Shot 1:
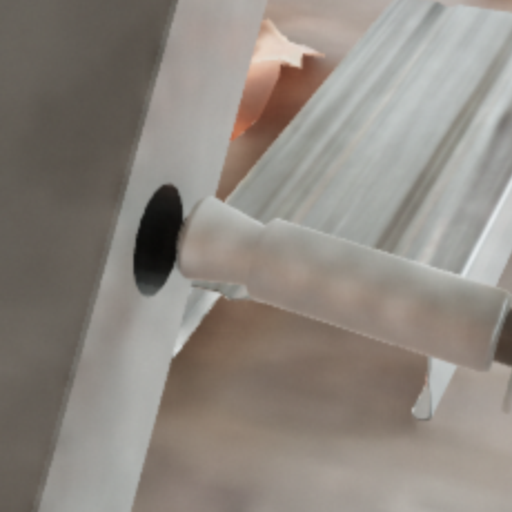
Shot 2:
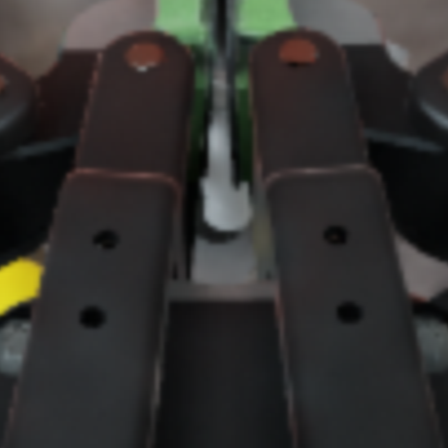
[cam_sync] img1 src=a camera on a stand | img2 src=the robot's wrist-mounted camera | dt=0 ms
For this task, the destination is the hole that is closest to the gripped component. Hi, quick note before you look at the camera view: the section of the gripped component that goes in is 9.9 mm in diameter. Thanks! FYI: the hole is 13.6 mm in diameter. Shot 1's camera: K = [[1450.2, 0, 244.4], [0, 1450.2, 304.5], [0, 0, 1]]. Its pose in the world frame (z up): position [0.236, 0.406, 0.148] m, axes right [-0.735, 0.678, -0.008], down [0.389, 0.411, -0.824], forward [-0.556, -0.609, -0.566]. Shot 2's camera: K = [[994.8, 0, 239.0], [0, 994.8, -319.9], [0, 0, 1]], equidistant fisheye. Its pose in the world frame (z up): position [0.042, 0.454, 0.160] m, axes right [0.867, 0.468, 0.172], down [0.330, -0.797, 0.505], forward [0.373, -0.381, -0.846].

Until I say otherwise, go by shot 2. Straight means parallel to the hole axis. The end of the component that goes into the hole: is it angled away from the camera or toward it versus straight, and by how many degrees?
Toward the camera, 7.4°

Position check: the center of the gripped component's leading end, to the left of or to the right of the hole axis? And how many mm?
2.1 mm right

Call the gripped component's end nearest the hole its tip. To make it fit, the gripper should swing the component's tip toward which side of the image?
Left

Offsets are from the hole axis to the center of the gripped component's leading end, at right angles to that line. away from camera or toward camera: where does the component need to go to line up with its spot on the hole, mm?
away from camera, 2.4 mm

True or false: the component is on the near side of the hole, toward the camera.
True
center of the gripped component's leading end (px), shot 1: (183, 232)
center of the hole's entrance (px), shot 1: (159, 240)
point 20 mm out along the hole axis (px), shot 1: (318, 274)
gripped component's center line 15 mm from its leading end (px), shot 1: (305, 271)
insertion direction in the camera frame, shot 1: [-0.92, -0.21, 0.32]
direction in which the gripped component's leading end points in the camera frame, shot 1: [-0.93, -0.30, 0.21]
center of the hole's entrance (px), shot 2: (218, 215)
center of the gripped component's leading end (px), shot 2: (227, 217)
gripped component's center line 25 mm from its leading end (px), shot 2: (226, 141)
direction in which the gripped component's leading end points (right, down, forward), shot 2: [0.00, 0.92, 0.38]
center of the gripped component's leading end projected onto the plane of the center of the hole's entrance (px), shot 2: (227, 225)
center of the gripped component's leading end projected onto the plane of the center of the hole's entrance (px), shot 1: (152, 226)
